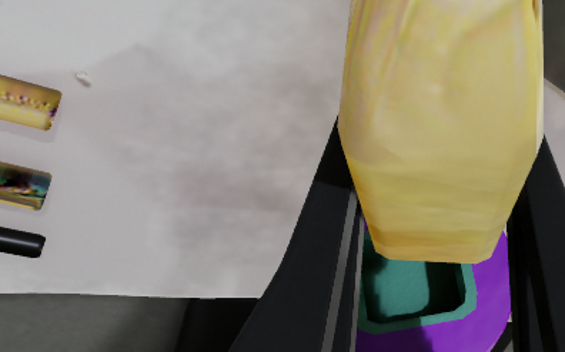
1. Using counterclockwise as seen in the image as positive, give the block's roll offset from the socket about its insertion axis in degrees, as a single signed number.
-13

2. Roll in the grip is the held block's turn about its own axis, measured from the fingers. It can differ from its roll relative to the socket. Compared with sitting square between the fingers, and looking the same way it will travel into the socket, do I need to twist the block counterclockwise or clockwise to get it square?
counterclockwise

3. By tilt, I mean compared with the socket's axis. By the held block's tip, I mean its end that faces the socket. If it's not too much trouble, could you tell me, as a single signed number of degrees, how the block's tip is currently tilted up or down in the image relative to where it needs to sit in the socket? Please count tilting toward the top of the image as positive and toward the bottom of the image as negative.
+3°

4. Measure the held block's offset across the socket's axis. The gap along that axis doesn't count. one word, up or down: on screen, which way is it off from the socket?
up

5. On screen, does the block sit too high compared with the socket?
Yes

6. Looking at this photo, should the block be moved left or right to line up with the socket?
It should be moved left.
